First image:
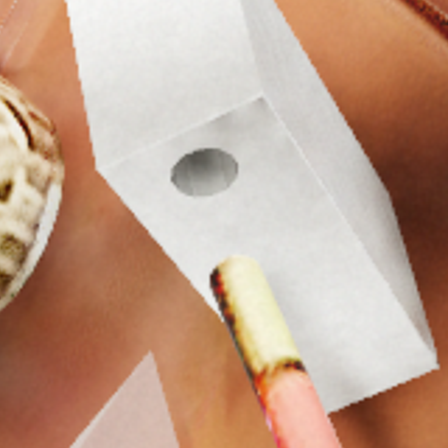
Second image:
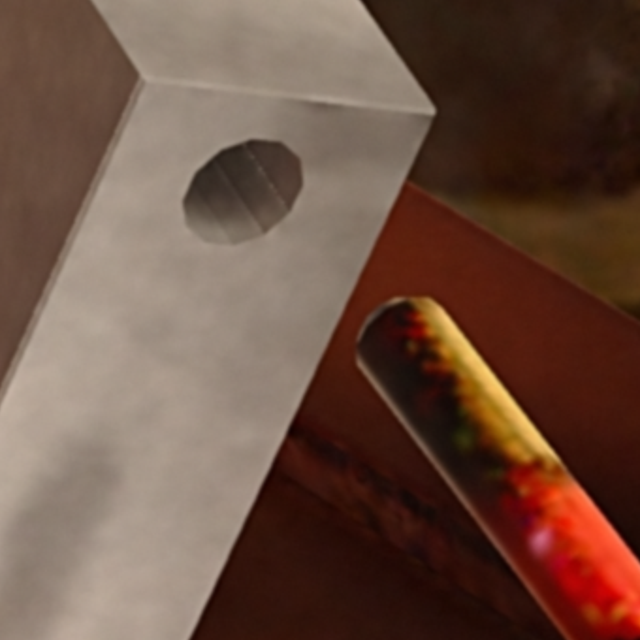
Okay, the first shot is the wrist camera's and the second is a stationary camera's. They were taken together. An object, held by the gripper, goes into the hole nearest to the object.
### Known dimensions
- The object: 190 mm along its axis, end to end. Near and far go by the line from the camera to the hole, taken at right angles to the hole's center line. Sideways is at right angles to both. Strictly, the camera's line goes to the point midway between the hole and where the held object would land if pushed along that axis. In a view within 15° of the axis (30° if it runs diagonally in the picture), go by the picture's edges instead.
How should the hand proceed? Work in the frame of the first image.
Tilt the object's rear end 8.5 degrees left, pivoting on its leading end. Move the object 3.5 mm farther from the camera. Then push it straight in.
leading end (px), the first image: (230, 267)
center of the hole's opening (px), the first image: (204, 173)
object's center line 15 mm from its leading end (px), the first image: (268, 354)
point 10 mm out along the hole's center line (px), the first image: (216, 227)
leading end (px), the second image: (389, 323)
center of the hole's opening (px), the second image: (243, 192)
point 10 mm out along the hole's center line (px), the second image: (296, 272)
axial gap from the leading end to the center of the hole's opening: 20.3 mm
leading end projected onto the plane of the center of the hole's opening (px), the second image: (278, 158)
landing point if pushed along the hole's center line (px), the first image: (205, 154)
